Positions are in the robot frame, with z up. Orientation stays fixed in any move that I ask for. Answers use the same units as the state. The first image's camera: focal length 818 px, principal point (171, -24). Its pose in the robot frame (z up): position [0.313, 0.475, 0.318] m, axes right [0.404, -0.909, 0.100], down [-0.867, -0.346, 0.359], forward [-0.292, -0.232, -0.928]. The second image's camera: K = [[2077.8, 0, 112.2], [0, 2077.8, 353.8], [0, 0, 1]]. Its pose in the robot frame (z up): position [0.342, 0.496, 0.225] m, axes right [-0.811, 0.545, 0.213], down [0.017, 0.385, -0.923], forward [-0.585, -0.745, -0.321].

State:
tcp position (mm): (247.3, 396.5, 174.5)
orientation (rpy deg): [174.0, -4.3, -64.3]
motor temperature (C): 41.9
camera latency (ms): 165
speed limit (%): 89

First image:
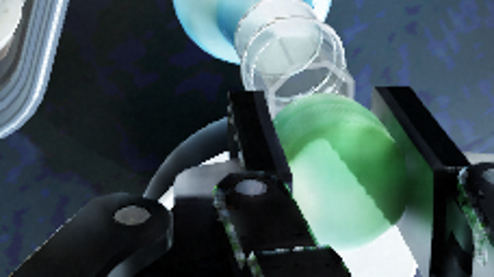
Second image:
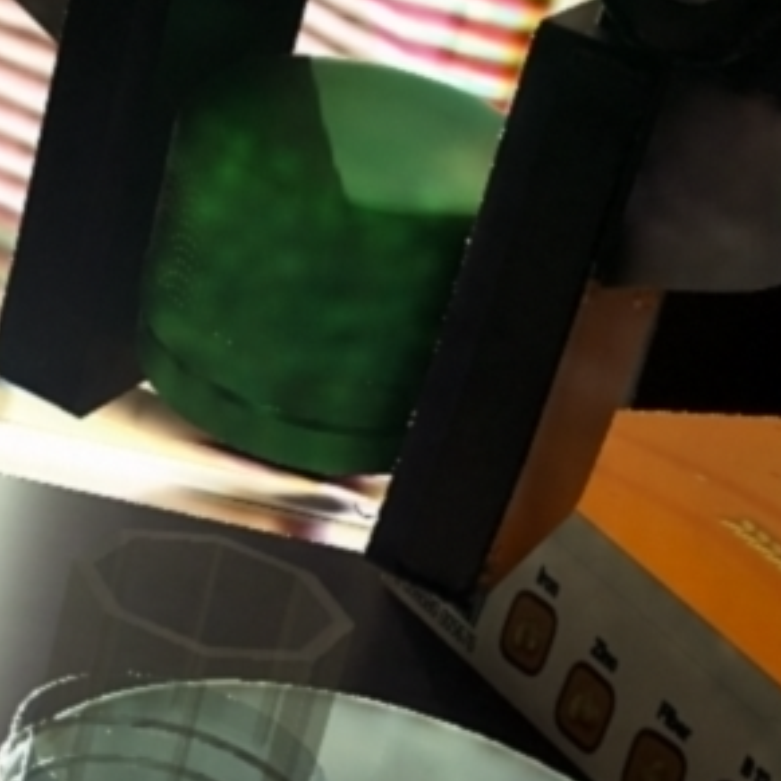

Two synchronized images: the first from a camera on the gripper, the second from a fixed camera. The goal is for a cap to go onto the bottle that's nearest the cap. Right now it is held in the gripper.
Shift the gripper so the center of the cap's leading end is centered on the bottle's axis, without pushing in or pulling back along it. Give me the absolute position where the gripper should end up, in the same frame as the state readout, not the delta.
(249.5, 394.8, 174.5)
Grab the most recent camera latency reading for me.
165 ms
